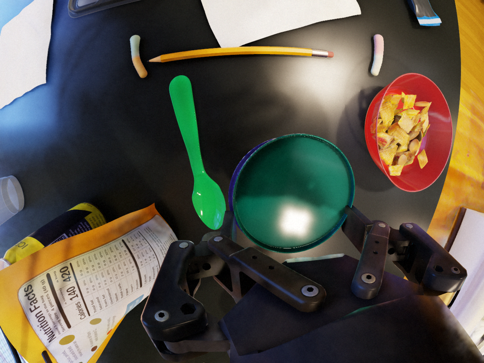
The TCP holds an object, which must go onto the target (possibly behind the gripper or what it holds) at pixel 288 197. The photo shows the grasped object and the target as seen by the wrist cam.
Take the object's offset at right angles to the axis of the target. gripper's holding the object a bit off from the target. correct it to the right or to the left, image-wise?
to the left
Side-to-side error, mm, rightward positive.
4.0 mm
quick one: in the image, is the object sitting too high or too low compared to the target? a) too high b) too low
a
